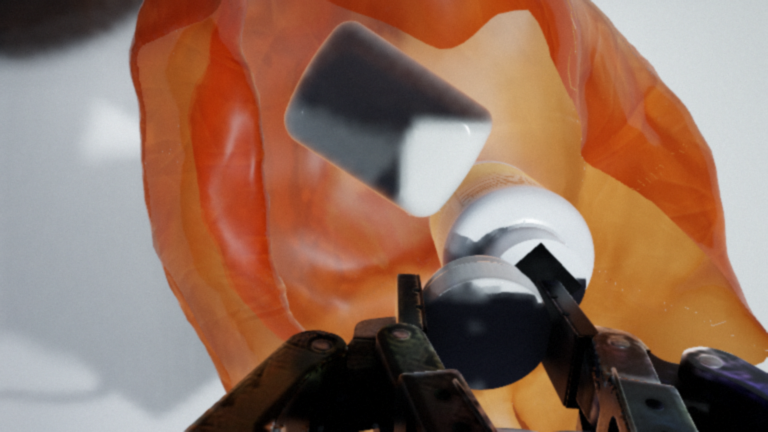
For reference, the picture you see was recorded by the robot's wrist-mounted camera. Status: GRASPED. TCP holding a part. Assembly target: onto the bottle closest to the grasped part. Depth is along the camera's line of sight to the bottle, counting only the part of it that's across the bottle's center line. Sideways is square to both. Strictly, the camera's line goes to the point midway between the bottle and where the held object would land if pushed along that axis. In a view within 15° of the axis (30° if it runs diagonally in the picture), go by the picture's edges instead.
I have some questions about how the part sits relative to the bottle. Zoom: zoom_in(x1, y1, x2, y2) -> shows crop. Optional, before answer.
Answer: zoom_in(360, 82, 710, 432)
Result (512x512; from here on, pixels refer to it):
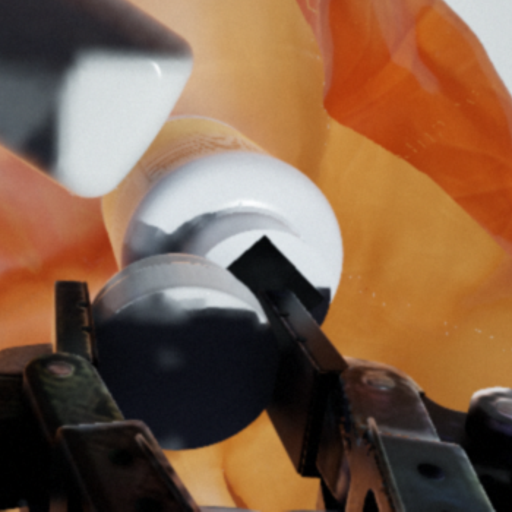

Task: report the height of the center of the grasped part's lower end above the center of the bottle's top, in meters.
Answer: 0.0040 m

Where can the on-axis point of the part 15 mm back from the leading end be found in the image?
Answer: (180, 368)

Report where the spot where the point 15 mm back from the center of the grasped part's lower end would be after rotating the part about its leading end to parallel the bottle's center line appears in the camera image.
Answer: (182, 358)

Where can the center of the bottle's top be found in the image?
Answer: (258, 298)

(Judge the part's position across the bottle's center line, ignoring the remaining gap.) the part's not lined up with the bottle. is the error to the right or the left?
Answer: to the left

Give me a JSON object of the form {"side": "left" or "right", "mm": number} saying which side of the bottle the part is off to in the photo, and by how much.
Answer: {"side": "left", "mm": 20.1}

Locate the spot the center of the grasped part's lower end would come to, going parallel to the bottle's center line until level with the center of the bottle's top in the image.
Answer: (166, 319)

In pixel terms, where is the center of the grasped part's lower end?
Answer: (169, 327)

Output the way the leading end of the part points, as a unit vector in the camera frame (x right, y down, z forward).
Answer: [0.01, -0.40, 0.92]

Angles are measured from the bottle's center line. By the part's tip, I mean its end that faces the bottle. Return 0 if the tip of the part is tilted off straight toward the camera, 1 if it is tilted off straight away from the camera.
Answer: 0

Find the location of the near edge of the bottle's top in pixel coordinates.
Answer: (226, 238)

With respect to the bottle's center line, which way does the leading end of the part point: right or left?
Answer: Right

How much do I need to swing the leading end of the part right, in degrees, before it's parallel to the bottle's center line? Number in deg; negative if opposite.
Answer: -4.9
